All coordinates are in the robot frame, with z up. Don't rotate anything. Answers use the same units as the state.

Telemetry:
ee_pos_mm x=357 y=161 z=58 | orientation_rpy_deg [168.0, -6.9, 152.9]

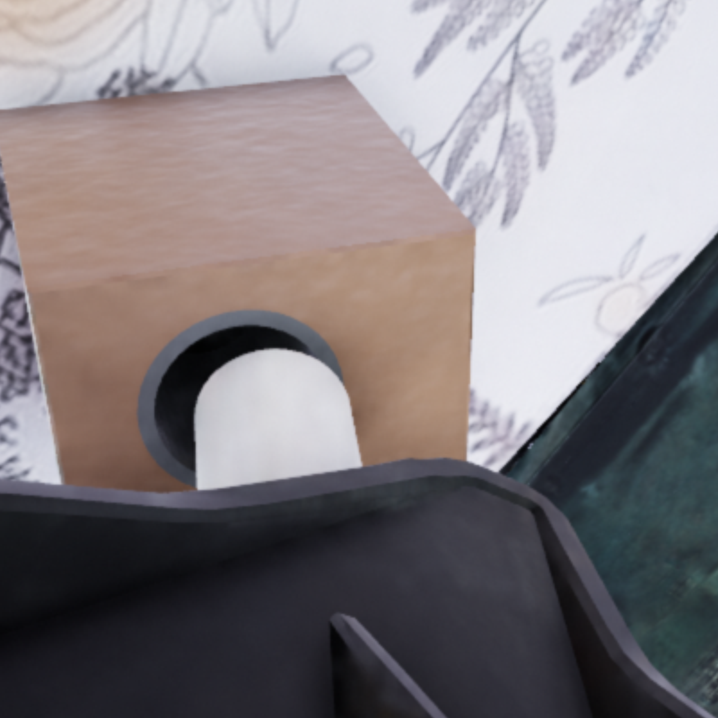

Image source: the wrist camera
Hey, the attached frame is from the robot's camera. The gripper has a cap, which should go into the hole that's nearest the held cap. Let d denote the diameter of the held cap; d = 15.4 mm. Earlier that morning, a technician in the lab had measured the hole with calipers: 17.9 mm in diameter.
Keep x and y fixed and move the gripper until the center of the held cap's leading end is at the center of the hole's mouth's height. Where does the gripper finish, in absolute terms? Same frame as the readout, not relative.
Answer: x=357 y=161 z=55
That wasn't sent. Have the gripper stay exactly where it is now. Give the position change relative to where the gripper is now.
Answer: x=0 y=0 z=0
